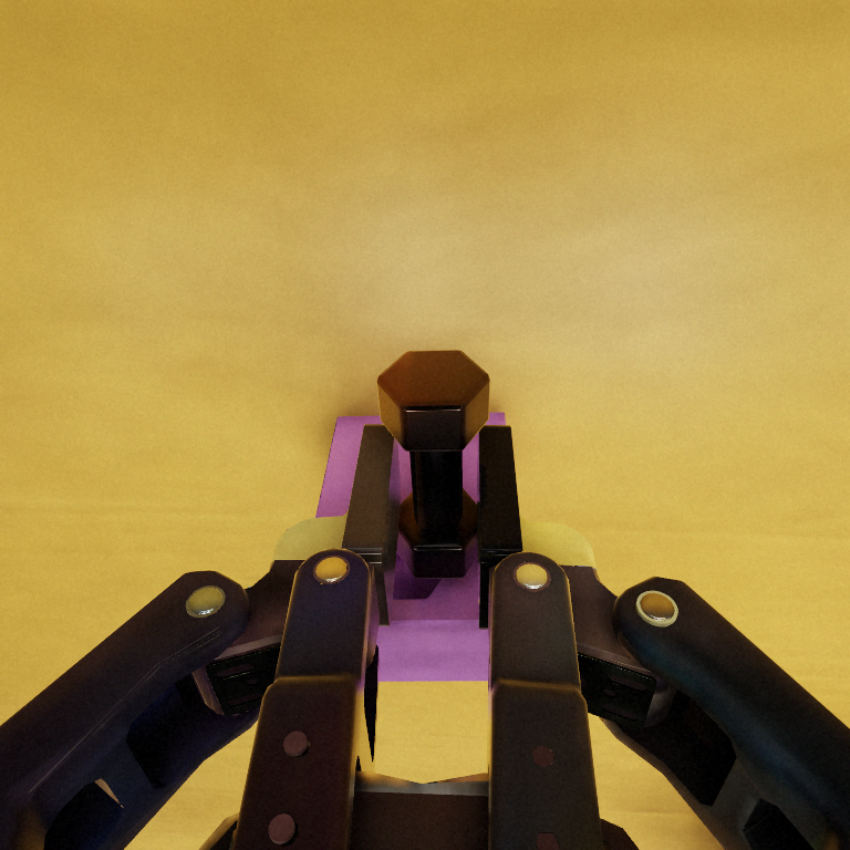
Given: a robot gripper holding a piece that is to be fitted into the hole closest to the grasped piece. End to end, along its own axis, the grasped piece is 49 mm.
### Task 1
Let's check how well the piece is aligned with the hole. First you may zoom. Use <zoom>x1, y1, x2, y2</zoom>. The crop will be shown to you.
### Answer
<zoom>290, 310, 650, 670</zoom>
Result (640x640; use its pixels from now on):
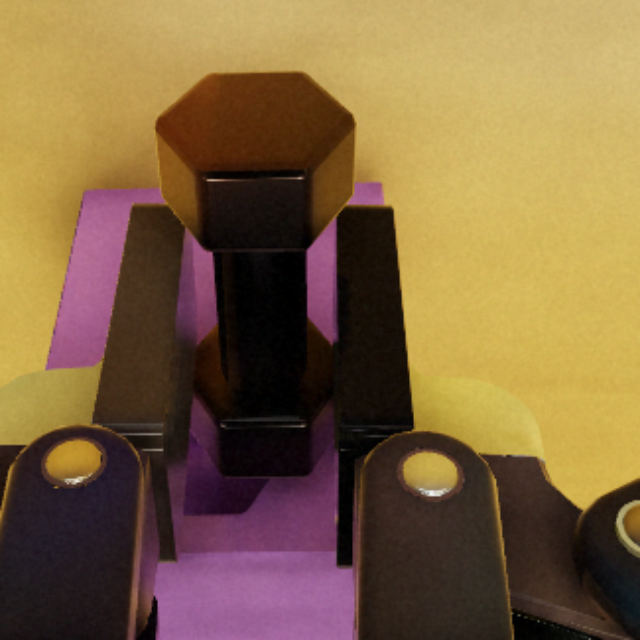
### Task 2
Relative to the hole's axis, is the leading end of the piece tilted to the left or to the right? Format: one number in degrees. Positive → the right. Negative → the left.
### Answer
-1.1
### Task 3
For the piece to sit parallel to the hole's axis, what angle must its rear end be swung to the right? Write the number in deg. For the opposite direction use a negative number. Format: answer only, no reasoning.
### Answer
-1.1
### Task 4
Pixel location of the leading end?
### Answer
(266, 426)
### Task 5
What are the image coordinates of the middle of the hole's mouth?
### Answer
(194, 437)
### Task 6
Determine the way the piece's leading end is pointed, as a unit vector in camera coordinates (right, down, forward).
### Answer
[0.04, 0.78, 0.62]
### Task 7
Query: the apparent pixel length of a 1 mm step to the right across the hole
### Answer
7.6
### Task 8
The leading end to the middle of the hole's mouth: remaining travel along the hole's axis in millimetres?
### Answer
1.5 mm
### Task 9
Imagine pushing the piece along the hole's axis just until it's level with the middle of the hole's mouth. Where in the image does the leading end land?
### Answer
(266, 433)
